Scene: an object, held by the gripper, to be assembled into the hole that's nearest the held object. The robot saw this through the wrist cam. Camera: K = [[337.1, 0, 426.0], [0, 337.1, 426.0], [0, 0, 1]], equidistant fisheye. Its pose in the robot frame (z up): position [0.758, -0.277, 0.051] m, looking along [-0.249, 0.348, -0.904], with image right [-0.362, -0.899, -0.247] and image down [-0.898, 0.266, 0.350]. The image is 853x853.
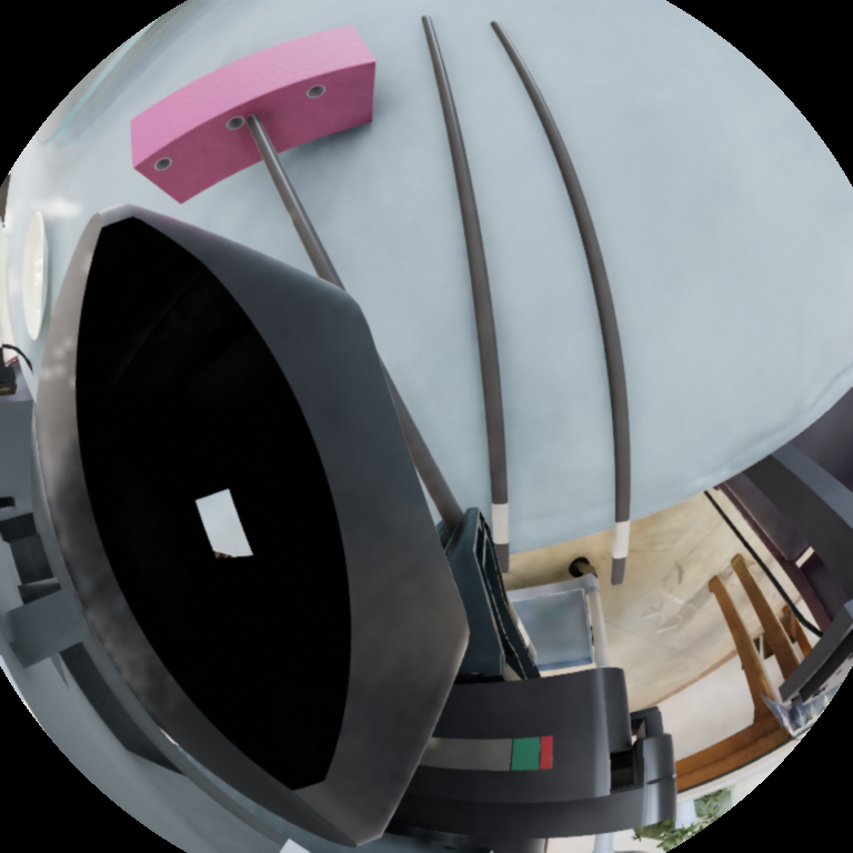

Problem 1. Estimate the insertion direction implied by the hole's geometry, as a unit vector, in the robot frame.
[1.00, 0.00, 0.00]

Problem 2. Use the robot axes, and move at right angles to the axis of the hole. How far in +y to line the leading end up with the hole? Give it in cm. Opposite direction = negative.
+0.5

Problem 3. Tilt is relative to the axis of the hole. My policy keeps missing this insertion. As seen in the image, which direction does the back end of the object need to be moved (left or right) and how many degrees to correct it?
Left, 5 degrees

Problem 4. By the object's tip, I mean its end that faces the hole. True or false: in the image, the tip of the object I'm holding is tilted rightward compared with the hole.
False

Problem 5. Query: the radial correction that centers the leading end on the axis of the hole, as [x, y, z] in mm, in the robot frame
[0.0, 5.1, 2.4]

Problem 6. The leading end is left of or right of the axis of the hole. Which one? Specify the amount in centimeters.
0.6 cm right

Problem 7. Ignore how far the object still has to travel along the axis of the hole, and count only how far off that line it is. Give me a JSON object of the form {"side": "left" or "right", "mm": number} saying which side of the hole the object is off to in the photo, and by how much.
{"side": "right", "mm": 6}

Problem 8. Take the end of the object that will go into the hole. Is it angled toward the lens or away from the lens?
Toward the lens

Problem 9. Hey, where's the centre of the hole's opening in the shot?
(235, 123)

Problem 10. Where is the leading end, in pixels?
(251, 117)

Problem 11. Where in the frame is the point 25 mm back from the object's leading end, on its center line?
(274, 165)

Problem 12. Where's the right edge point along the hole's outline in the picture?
(243, 120)

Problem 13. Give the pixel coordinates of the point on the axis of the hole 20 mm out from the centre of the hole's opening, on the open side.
(246, 161)

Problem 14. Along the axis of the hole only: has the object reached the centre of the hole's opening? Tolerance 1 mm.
yes

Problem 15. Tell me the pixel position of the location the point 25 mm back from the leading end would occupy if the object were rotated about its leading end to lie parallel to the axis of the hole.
(266, 165)

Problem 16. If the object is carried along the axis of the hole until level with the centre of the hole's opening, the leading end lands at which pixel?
(250, 115)
